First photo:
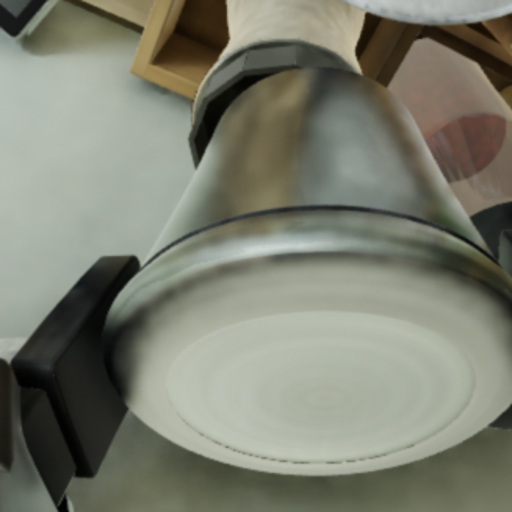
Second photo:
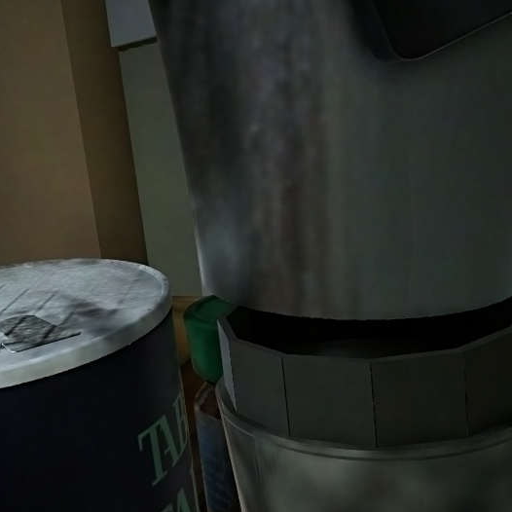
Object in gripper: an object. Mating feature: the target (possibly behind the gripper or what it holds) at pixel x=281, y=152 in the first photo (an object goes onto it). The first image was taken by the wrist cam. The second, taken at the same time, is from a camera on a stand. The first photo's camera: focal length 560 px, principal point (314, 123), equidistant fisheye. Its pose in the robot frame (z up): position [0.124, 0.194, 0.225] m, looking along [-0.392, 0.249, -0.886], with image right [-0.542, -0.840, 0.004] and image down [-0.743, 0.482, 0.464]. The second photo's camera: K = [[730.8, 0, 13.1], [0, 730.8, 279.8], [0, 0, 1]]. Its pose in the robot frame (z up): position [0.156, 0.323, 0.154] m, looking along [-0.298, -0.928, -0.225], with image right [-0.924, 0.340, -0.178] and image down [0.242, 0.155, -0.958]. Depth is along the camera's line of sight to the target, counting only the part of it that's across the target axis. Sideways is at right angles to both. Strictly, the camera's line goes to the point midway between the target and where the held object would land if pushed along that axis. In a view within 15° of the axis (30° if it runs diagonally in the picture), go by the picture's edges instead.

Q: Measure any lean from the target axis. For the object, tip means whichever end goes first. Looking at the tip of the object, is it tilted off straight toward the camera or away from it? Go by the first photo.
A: Toward

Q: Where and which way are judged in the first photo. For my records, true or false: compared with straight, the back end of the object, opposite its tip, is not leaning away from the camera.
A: False
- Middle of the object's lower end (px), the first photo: (316, 161)
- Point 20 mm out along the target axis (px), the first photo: (277, 202)
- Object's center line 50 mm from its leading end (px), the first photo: (320, 343)
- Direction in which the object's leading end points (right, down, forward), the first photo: [-0.01, -0.53, 0.85]
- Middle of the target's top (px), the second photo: (360, 310)
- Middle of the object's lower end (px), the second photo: (350, 275)
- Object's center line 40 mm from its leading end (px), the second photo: (350, 24)
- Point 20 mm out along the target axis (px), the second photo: (351, 184)
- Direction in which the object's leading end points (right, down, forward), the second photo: [0.11, 0.96, 0.24]
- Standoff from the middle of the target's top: 3.4 mm
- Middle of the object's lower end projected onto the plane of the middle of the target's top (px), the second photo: (351, 295)
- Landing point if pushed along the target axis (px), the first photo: (316, 153)

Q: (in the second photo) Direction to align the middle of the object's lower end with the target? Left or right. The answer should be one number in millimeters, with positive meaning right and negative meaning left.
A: 1.1

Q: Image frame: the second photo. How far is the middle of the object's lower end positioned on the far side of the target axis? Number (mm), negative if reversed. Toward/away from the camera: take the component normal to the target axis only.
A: 8.0

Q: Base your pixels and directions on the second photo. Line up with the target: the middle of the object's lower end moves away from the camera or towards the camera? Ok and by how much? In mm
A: Towards, 8.0 mm
